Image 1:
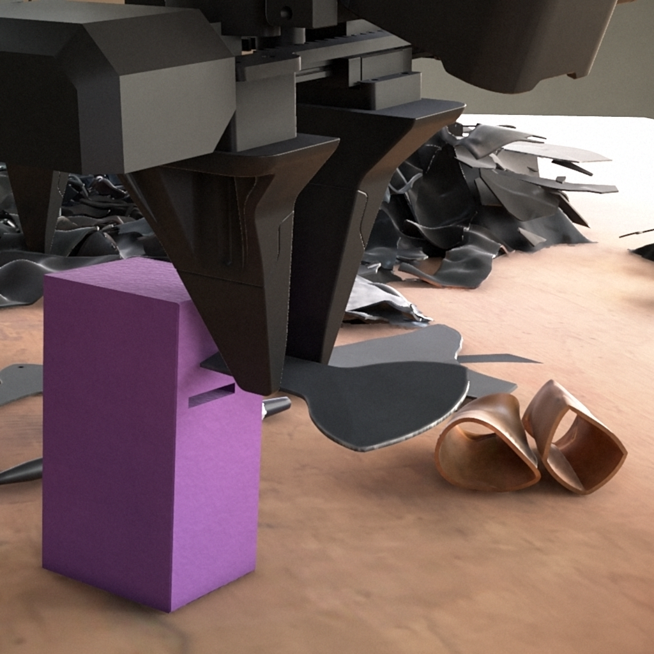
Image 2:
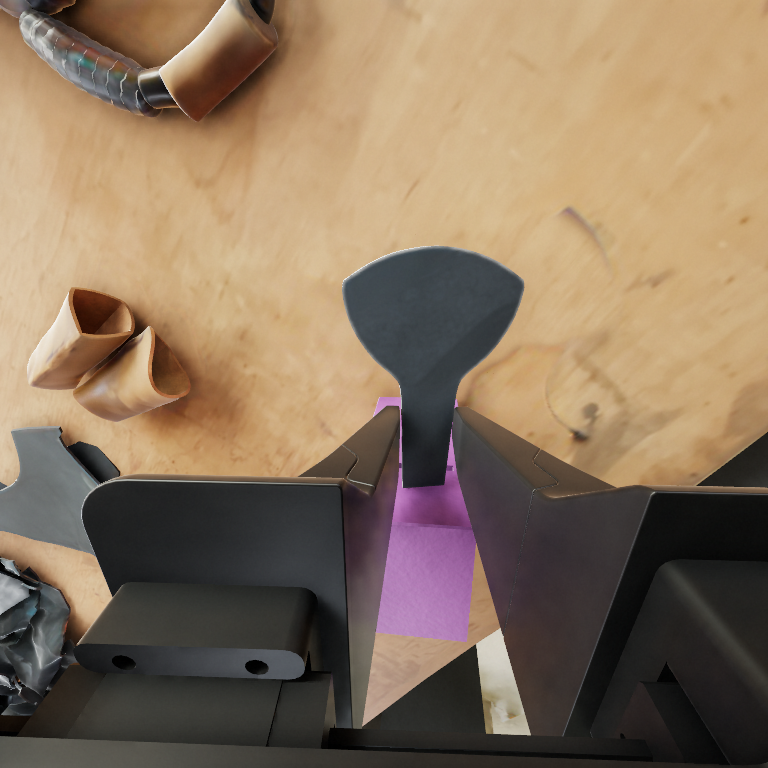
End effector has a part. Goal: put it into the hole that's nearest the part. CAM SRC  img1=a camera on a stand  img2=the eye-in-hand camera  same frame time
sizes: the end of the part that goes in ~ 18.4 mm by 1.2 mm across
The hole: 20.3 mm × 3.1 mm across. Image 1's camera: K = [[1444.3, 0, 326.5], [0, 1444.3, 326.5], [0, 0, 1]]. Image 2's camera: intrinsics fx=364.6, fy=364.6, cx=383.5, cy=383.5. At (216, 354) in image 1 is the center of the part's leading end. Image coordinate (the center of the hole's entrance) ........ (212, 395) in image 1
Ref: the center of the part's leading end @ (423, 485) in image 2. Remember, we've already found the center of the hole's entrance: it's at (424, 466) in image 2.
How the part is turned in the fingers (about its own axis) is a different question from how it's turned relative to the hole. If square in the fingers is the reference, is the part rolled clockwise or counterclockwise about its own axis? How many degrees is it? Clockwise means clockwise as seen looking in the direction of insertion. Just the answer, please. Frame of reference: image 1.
counterclockwise, 8°
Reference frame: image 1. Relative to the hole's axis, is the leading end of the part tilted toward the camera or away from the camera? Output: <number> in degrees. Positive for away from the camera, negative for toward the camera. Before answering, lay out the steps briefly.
If it were straight, the part would be seen about 54° from end-on
It's seen about 52° from end-on
Its back end leans 54 - 52 = 2° toward the camera, so its leading end points away from the camera
=> 2
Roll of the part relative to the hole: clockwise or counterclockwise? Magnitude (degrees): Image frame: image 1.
counterclockwise, 13°
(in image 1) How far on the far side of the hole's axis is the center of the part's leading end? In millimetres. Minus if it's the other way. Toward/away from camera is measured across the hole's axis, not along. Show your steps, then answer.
Image 1: leading end at (216, 354), hole at (212, 395)
Image 2: leading end at (423, 485), hole at (424, 466)
Let g be the gap along the axis, d the offset away from image 1's camera, and s the offset downward in image 1
s ≈ -10.9 mm
In image 1 it looks -1.7 mm out along the axis: 0.81 g + 0.59 d + 0.01 s = -1.7
In image 2 it looks -0.2 mm across the axis (right is positive): -0.94 d + 0.34 s = -0.2
Solving: g = 0.8 mm, d = -3.7 mm
=> -3.7
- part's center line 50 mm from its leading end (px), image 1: (368, 395)
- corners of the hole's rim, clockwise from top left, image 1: (188, 397), (235, 382), (234, 393), (188, 408)
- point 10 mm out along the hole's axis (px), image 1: (241, 402)
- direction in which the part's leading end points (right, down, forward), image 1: [-0.81, -0.19, 0.56]
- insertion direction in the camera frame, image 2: [0.03, 0.92, 0.38]
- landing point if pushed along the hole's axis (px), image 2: (423, 487)
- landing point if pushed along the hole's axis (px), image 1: (213, 354)
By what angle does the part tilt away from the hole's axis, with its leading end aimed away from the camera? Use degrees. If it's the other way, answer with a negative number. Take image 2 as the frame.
-1
